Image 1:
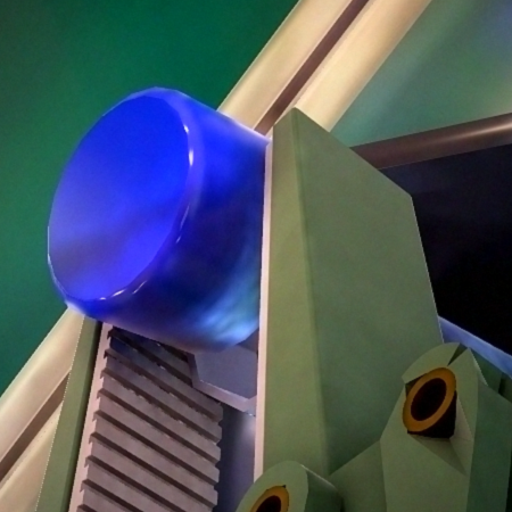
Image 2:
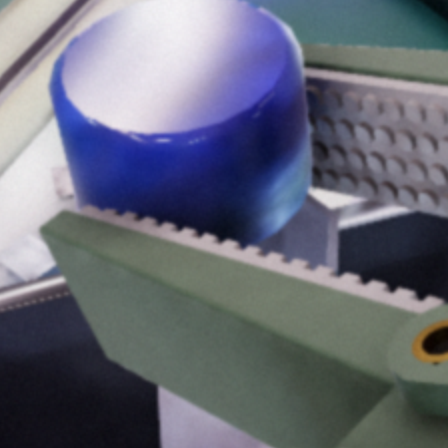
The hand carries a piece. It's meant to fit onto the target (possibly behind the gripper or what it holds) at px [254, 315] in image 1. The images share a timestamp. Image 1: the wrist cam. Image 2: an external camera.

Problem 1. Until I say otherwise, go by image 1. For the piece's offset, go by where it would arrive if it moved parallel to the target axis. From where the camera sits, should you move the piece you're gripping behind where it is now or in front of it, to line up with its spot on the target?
In front
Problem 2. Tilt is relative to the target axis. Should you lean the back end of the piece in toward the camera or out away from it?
toward
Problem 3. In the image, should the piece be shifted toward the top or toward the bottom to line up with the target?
Toward the bottom
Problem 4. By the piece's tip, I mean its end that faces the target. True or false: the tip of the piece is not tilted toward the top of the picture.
False
